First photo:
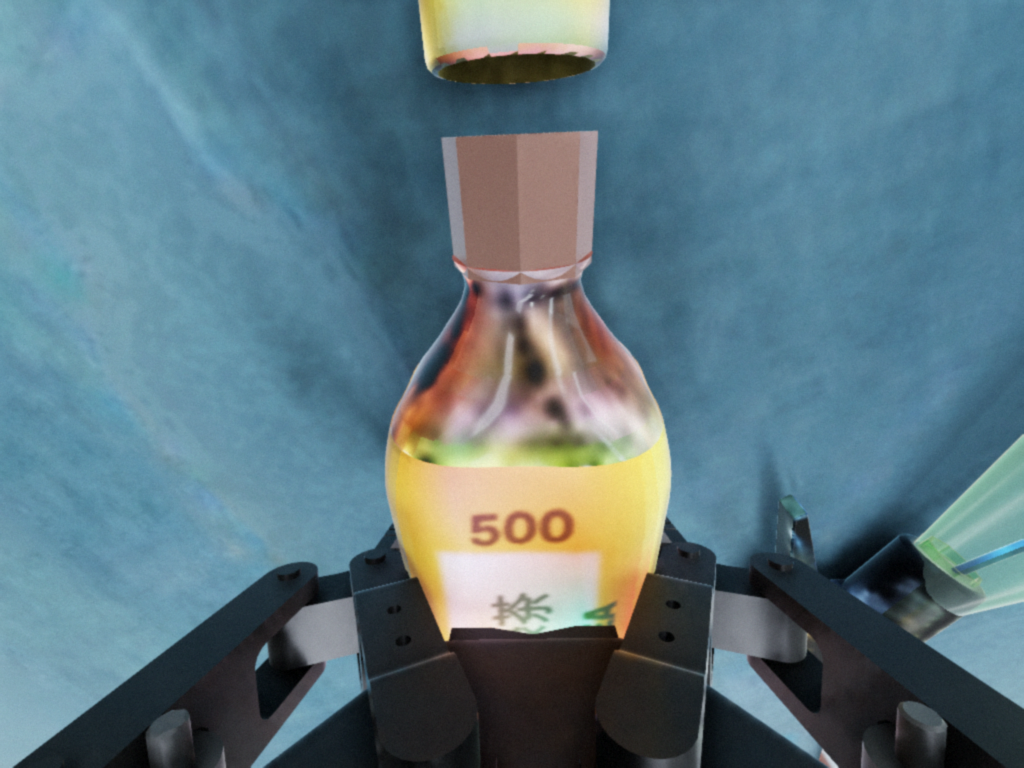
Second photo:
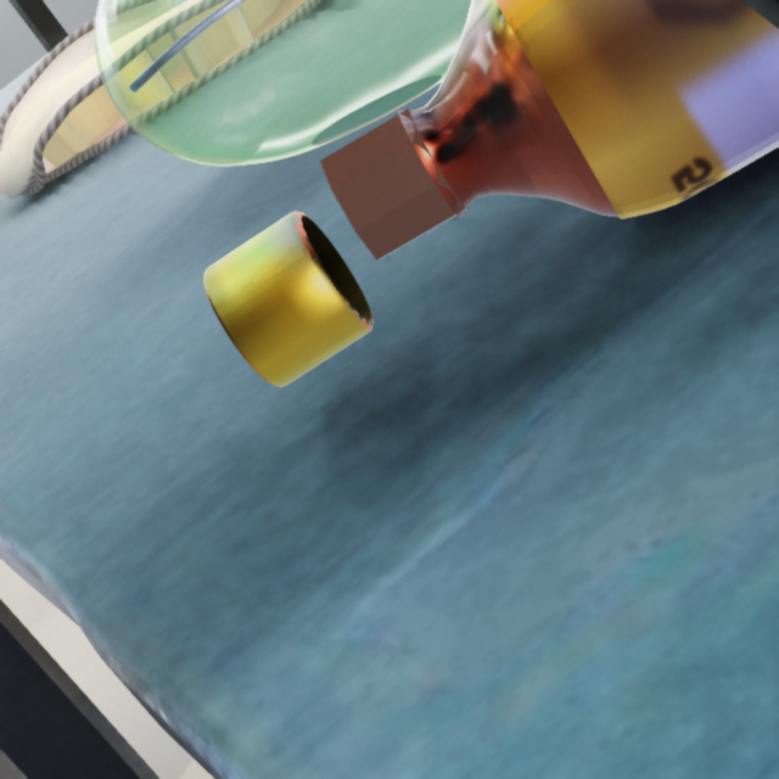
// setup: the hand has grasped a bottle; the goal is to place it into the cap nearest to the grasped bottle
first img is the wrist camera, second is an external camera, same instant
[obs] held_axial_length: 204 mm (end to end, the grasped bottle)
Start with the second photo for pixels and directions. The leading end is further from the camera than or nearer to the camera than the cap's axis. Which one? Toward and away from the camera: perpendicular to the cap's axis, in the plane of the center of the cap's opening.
Nearer
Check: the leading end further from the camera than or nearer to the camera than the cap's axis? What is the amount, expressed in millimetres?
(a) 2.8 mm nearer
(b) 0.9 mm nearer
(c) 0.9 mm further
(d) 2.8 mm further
a
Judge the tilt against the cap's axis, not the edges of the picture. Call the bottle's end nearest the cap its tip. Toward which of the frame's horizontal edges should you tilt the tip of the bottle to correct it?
Toward the bottom edge
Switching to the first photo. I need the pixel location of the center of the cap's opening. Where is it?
[516, 70]
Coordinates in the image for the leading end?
[518, 134]
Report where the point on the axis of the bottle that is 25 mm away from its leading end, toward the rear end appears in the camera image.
[522, 274]
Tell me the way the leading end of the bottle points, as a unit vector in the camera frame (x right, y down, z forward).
[-0.04, -0.87, -0.50]
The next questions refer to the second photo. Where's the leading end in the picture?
[351, 210]
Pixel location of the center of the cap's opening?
[336, 268]
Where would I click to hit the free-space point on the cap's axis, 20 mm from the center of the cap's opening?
[408, 221]
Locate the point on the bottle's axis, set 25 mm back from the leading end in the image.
[446, 154]
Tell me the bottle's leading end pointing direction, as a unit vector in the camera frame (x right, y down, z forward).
[-0.86, 0.49, 0.16]
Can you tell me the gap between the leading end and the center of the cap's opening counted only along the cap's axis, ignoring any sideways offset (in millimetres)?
10.7 mm
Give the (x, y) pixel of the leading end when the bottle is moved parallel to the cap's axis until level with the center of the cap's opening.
[313, 235]
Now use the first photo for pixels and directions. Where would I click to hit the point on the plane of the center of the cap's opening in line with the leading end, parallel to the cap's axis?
[516, 60]
